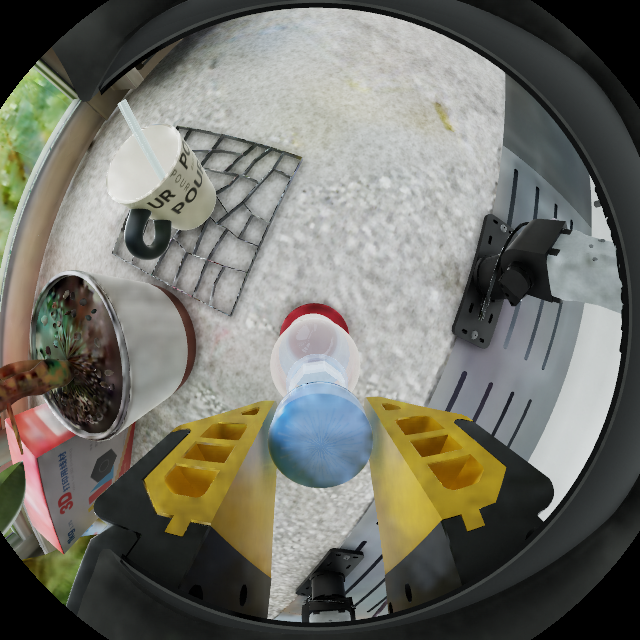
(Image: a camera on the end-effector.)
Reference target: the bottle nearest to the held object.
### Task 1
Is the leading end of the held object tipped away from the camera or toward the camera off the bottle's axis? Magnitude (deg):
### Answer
away, 6°
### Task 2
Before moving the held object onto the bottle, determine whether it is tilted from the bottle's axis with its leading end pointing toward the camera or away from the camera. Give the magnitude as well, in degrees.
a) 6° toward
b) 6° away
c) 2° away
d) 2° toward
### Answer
b
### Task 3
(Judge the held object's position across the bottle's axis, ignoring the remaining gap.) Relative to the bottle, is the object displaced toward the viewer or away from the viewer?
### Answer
Away from the viewer
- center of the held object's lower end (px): (320, 425)
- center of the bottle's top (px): (318, 396)
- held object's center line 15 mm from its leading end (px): (320, 441)
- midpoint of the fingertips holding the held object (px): (319, 409)
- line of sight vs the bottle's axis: 19°
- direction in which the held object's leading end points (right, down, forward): [-0.01, 0.06, 1.00]
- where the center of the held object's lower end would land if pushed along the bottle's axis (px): (317, 400)
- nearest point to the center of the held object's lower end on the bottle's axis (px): (320, 420)
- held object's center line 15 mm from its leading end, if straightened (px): (321, 445)
